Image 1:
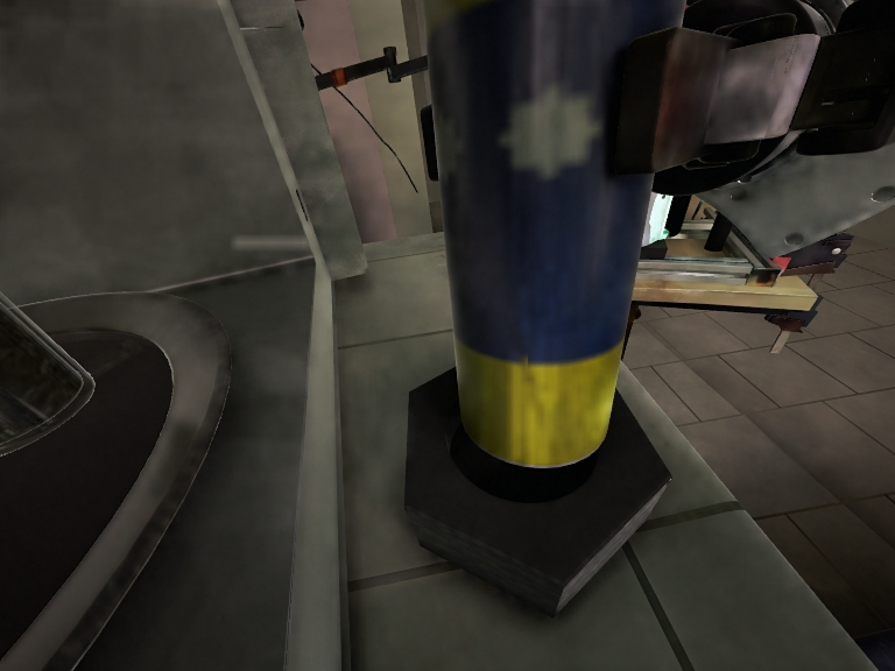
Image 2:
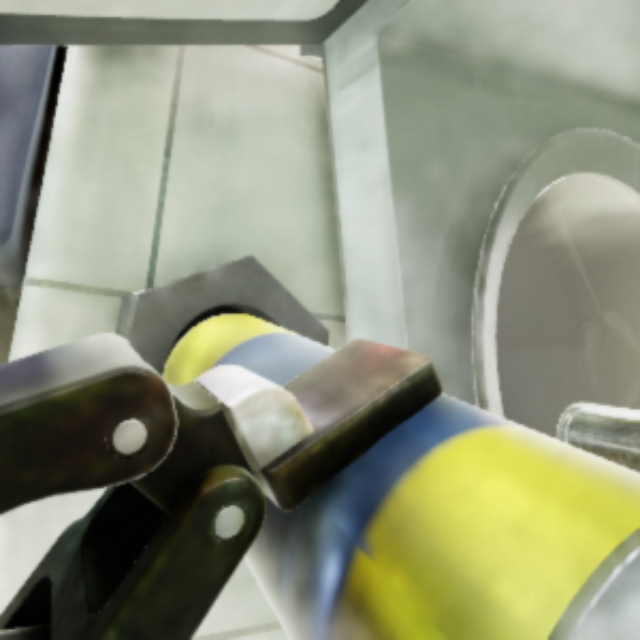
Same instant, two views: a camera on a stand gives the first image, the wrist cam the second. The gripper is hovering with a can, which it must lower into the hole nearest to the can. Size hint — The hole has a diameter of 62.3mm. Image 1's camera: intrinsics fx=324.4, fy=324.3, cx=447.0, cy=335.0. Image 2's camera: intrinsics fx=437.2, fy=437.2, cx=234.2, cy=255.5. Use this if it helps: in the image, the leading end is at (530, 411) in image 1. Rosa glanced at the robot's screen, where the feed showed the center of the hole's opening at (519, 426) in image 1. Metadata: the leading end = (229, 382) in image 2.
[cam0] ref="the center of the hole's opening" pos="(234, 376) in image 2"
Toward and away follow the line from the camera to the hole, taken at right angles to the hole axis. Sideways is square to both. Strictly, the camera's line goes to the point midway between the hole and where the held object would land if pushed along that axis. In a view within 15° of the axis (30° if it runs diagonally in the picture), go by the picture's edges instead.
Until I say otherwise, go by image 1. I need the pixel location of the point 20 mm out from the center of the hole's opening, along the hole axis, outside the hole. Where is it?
(520, 394)
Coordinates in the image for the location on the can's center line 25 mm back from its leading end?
(532, 360)
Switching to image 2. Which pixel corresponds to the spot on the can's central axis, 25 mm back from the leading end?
(253, 403)
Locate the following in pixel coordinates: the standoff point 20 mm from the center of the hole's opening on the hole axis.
(255, 382)
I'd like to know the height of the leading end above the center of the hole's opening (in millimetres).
6.0 mm
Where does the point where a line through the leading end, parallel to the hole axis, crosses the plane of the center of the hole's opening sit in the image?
(223, 380)
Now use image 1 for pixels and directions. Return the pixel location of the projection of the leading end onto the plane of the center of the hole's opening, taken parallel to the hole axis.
(529, 420)
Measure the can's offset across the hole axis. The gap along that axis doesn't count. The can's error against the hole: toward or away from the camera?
Away
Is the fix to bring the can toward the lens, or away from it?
Toward the lens, 3.5 mm.
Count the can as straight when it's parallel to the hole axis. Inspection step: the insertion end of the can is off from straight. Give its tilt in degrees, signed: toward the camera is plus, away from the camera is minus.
11°
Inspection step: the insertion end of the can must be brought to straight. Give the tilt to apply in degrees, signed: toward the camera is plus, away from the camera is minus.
-11°
